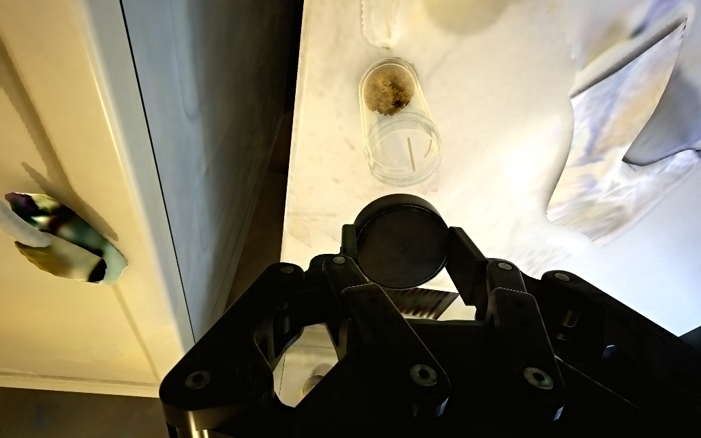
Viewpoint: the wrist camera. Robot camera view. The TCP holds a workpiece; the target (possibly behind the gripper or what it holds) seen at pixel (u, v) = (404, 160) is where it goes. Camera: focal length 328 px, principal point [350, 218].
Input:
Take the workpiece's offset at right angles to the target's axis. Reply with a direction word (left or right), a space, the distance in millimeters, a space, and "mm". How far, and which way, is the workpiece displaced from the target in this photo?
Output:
left 10.8 mm

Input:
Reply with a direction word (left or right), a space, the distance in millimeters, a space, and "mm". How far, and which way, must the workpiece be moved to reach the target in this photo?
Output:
right 10.8 mm

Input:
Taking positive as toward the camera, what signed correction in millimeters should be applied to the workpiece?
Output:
+16.5 mm

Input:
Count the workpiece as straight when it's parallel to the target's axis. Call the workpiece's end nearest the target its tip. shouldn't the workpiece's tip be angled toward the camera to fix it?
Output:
yes

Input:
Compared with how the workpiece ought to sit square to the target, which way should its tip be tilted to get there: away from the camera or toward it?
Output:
Toward it

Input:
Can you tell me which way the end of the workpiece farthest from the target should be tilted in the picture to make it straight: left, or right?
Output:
Left

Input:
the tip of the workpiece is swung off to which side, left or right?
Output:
left

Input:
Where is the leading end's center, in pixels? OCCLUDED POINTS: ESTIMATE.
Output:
[397, 236]

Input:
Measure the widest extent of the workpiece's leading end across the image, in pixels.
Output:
94

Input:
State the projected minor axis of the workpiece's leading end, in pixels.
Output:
81

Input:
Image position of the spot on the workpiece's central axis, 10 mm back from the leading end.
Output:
[400, 246]

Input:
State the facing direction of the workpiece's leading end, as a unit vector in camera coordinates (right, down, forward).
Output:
[-0.01, -0.43, 0.90]

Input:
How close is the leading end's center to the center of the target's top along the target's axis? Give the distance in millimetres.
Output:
43.9 mm

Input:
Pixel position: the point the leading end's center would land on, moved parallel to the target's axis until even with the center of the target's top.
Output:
[390, 185]

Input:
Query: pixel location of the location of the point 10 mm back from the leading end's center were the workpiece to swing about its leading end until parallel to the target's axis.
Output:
[399, 251]

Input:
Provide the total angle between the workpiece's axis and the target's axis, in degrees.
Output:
19

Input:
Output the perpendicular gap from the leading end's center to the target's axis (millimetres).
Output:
19.7
